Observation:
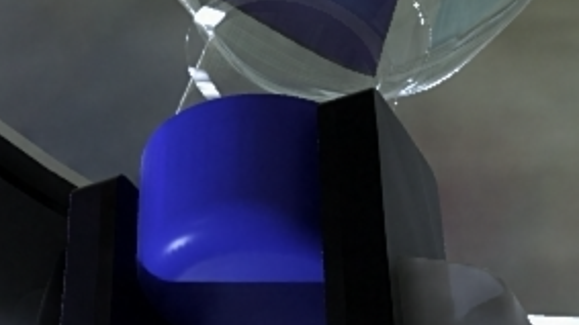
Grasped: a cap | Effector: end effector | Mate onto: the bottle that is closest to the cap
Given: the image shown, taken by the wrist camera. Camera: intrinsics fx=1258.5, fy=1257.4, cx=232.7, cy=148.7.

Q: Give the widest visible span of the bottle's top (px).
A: 183 px
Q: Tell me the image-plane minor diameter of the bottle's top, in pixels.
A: 112 px
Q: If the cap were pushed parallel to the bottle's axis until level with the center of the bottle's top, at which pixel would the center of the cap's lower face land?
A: (274, 129)
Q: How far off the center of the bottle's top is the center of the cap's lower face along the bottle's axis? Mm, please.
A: 7.0 mm
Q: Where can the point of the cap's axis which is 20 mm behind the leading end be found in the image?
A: (260, 299)
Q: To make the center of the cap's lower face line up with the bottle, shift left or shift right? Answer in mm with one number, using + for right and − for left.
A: -0.8
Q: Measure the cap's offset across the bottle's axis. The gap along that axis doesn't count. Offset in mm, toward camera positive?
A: 4.2 mm
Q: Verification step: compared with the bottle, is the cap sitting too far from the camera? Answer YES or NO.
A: NO
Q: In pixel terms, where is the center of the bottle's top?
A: (262, 144)
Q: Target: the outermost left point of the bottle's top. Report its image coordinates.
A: (175, 111)
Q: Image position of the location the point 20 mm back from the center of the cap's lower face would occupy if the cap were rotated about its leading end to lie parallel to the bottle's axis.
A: (214, 291)
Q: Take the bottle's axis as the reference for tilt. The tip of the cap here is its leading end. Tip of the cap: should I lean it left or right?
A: Right.
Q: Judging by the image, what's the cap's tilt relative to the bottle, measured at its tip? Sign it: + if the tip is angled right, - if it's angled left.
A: -16°
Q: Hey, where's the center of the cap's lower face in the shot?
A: (260, 168)
